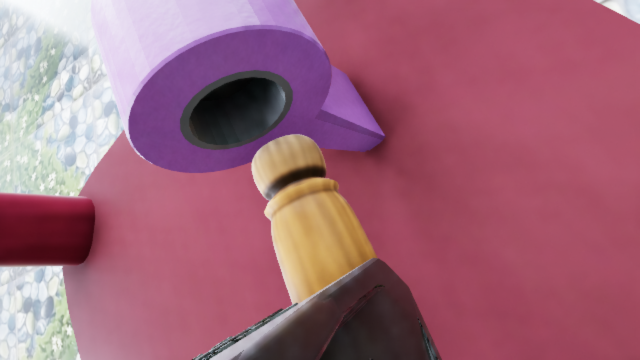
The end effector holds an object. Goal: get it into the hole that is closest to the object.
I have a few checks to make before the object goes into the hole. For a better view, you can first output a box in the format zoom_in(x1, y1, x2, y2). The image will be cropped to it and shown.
zoom_in(120, 0, 390, 270)
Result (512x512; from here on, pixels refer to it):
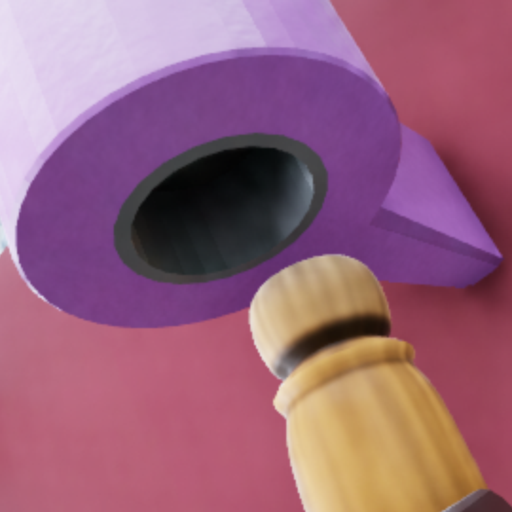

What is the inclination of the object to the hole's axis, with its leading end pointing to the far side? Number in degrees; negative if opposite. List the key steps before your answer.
If it were straight, the object would be seen about 62° from end-on
It's seen about 63° from end-on
Its back end leans 63 - 62 = 1° to the far side, so its leading end points to the near side
Final answer: -1

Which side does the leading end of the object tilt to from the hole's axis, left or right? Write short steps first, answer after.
Leading end at (306, 286)
30 mm back along its center line: (391, 491)
If it were straight, that would be at (405, 484)
The difference has a component of 15.9 px left
At about 8.3 px/mm, that's 15.9 / 8.3 = 1.9 mm
Its back end leans asin(1.9 / 30) = 4° that way, so its leading end points right
Final answer: Right

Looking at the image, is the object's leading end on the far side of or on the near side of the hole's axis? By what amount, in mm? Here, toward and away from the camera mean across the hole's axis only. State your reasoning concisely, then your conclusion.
Leading end at (306, 286), hole at (226, 216)
Gap along the axis ≈ 8.2 mm
Pushed straight in, it lands at (283, 239)
Its miss has a component of 44.6 px to the far side
Scale that way ≈ 4.26 px/mm
Offset = 44.6 / 4.26 = 10.5 mm
Final answer: 10.5 mm to the far side
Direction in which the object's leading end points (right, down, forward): [-0.38, -0.85, 0.36]
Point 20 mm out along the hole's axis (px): (288, 347)
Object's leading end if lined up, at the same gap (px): (250, 267)
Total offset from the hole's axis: 11.8 mm
